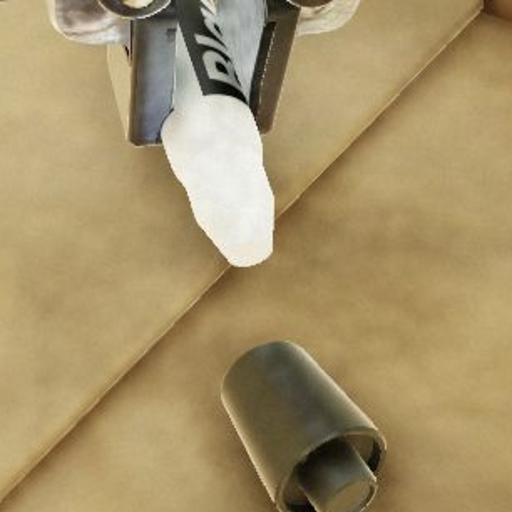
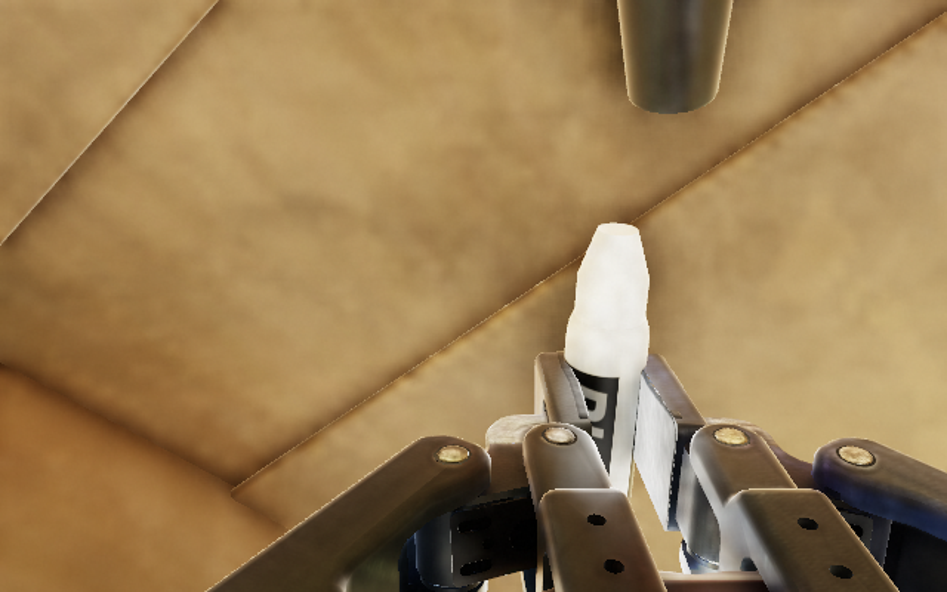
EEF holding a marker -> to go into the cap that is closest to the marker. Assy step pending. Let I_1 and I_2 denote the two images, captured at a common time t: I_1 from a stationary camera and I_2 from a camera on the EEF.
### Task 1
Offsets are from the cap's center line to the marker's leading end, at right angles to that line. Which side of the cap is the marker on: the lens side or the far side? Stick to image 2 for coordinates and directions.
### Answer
the lens side
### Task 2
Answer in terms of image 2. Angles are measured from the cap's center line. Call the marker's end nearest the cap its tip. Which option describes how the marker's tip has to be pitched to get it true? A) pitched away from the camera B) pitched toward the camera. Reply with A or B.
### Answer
B
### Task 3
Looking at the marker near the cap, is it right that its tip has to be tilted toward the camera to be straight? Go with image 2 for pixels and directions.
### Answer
Yes
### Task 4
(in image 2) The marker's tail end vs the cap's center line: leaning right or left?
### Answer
left
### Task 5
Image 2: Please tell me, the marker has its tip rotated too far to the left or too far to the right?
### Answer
Too far to the right.
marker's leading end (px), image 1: (250, 253)
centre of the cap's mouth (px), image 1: (264, 377)
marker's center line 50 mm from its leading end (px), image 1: (178, 42)
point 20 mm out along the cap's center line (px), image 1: (210, 301)
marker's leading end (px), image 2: (617, 229)
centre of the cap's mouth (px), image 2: (672, 92)
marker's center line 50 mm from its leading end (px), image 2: (596, 441)
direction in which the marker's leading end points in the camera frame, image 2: [0.02, -0.92, -0.40]
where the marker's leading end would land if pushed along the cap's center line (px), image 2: (614, 107)
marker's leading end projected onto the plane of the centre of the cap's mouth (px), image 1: (322, 347)
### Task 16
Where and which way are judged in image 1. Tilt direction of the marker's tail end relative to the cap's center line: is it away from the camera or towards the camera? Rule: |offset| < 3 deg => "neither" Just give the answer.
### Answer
towards
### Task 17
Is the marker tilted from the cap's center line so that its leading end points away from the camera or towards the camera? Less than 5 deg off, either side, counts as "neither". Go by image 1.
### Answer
away
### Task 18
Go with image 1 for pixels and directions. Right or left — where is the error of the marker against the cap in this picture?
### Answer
Right
